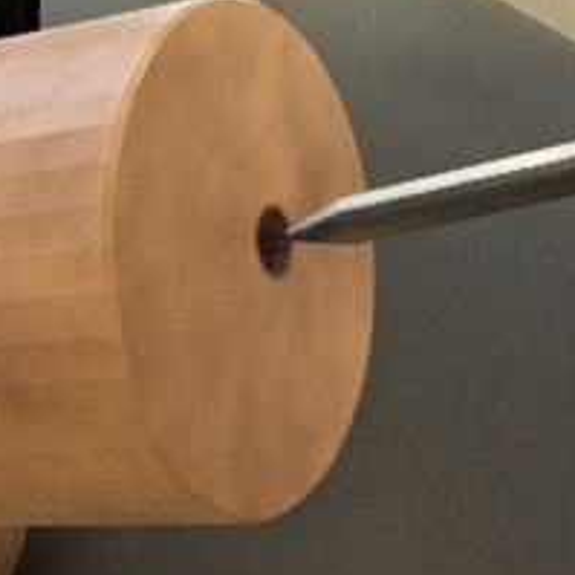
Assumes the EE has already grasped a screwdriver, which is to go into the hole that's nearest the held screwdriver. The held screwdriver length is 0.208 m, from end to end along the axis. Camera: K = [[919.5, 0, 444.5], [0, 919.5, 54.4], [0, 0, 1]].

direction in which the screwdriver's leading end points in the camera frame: [-0.91, 0.26, 0.31]
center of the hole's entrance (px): x=274, y=240
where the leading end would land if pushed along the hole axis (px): x=284, y=236
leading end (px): x=289, y=235

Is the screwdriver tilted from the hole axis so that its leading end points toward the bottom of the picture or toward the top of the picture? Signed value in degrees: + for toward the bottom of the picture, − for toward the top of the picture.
6

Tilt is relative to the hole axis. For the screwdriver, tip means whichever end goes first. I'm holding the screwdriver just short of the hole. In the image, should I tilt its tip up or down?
Up

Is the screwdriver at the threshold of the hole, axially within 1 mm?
yes
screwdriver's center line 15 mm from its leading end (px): x=445, y=199
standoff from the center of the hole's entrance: 0.5 mm

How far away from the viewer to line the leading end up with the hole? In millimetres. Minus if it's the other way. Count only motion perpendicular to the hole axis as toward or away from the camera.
-1.7

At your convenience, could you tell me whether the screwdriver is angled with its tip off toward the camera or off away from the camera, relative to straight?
Away

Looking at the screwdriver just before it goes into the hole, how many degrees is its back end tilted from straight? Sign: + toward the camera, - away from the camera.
+2°
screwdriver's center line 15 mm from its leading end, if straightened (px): x=449, y=217
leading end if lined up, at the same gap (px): x=280, y=240

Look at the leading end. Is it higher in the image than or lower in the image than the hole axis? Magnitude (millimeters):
0.3 mm higher
